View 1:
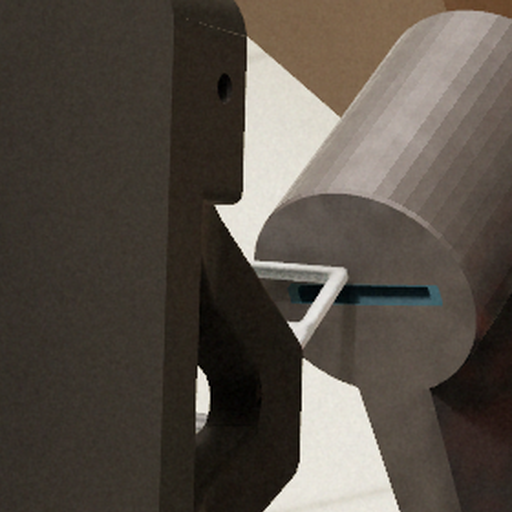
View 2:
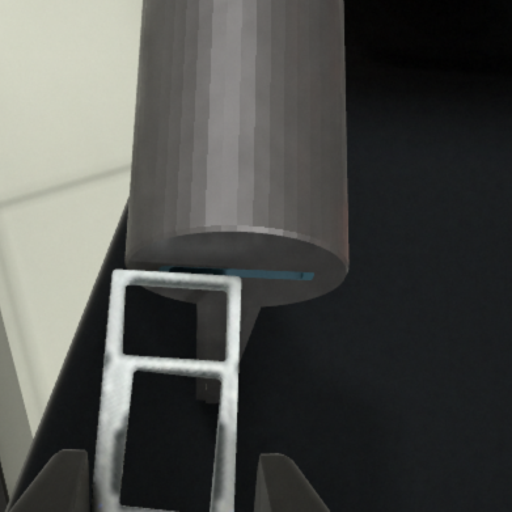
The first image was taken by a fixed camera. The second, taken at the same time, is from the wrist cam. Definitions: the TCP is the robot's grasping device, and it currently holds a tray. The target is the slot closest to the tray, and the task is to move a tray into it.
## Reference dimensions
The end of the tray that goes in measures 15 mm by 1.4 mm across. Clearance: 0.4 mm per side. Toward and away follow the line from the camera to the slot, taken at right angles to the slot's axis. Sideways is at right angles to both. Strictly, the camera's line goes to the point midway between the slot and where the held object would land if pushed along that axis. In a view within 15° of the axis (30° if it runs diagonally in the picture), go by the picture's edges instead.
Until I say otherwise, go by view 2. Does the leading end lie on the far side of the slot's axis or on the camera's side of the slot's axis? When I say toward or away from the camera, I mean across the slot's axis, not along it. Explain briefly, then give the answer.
View 2: leading end at (177, 272), slot at (236, 273)
View 1: leading end at (286, 266), slot at (364, 294)
Let g be the gap along the axis, d the offset away from view 2's camera, and s the offset to the right in view 2
s ≈ -6.9 mm
In view 2 it looks 0.2 mm out along the axis: 0.94 g + 0.34 d + 0.01 s = 0.2
In view 1 it looks -8.5 mm across the axis (right is positive): 0.7 d + 0.72 s = -8.5
Solving: g = 2.1 mm, d = -5.0 mm
Answer: Camera's side
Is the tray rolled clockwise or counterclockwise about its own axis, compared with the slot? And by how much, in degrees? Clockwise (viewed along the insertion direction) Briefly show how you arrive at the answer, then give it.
Across its leading end, its midline runs from (112, 268) to (240, 277)
Matched to the slot, that would run from (112, 269) to (241, 275)
So it's rolled about 5° clockwise
Answer: 5° clockwise
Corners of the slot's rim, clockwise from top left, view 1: (296, 284), (427, 286), (432, 304), (301, 302)
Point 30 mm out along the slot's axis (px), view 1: (252, 456)
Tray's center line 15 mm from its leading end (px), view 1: (231, 348)
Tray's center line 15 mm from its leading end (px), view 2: (170, 404)
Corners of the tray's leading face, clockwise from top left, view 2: (112, 266), (241, 275), (239, 279), (112, 269)
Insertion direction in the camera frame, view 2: [0.04, -0.92, 0.38]
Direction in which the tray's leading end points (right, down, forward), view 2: [0.04, -0.93, 0.35]
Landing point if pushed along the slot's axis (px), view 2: (177, 255)
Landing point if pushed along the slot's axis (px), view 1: (294, 255)
